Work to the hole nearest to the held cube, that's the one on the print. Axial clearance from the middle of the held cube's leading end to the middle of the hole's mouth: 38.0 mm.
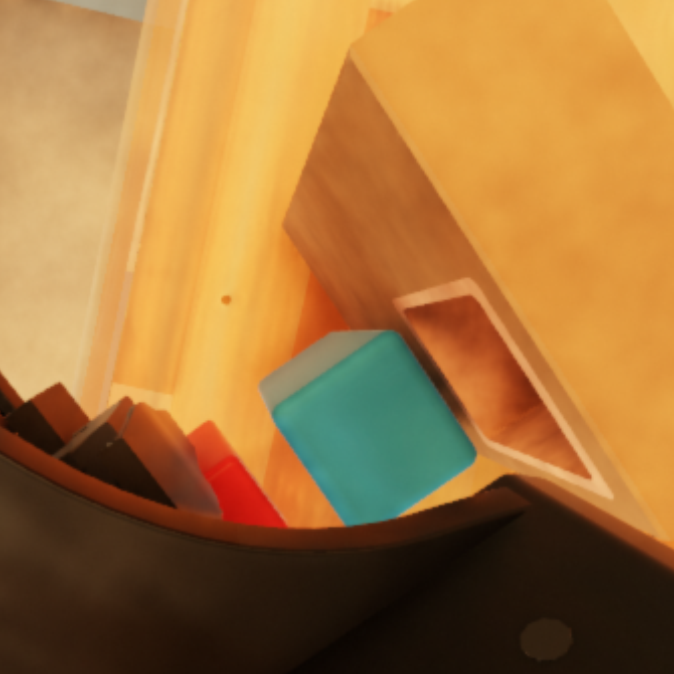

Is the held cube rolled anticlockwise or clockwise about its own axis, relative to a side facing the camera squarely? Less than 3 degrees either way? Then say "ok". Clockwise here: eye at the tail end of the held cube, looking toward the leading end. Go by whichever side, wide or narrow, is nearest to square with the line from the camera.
Clockwise
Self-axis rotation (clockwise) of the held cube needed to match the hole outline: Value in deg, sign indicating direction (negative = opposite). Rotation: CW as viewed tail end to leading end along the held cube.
-7
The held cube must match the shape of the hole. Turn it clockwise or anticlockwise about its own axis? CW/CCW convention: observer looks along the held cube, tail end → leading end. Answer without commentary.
Anticlockwise
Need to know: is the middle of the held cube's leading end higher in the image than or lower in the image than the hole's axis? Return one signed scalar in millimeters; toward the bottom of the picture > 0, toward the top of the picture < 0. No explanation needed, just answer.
-2.4
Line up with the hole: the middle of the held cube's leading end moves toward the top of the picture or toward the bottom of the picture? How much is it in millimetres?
2.4 mm down
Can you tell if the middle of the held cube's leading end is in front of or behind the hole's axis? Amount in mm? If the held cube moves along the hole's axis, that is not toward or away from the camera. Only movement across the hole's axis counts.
0.1 mm behind
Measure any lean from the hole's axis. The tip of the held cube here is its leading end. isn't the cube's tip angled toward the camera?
no
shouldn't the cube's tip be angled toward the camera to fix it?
yes
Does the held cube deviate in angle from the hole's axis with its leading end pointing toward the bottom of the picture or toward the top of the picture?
Up
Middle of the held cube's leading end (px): (271, 501)
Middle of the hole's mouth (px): (481, 380)
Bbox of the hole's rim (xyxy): [400, 293, 596, 482]
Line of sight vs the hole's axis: 73 degrees
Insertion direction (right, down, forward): [0.83, -0.56, -0.04]
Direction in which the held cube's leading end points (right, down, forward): [0.80, -0.59, 0.06]
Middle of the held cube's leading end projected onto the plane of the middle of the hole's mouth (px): (471, 368)
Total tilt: 6 degrees
